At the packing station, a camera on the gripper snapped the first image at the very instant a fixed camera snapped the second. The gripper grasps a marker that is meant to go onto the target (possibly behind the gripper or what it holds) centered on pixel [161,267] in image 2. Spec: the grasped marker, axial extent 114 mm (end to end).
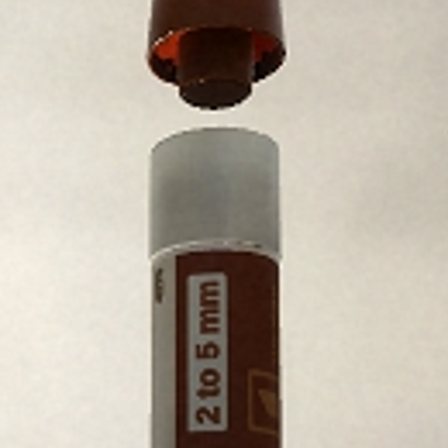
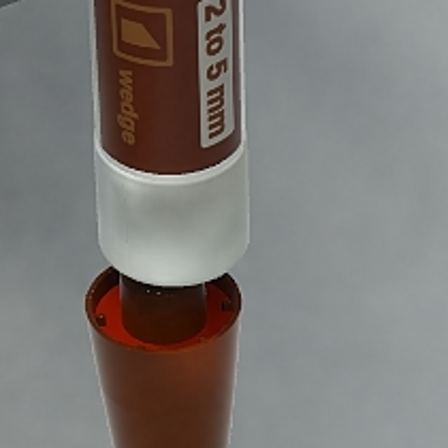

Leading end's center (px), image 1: (214, 152)
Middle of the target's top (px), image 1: (215, 95)
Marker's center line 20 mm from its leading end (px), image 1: (214, 292)
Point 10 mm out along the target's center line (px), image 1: (214, 165)
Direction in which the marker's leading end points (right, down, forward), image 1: [0.02, -0.99, 0.17]
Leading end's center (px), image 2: (174, 239)
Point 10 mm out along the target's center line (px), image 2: (157, 203)
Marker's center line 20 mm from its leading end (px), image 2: (169, 106)
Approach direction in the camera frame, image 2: [-0.07, 0.70, 0.71]
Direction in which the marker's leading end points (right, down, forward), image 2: [-0.08, 0.70, 0.71]
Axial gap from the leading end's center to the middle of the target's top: 7 mm
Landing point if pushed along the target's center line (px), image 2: (176, 282)
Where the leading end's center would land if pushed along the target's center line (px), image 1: (214, 106)

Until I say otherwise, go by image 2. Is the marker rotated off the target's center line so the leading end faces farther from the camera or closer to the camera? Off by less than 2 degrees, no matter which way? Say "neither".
neither

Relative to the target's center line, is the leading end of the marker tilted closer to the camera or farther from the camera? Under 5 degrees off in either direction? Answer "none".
none

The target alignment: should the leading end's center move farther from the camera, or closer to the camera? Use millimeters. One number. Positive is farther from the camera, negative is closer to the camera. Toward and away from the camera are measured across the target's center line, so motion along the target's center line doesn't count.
+3

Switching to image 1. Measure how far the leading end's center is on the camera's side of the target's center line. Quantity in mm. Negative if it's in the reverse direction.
-3

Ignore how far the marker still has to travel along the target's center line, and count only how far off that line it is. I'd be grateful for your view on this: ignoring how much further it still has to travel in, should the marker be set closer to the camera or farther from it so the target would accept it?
closer
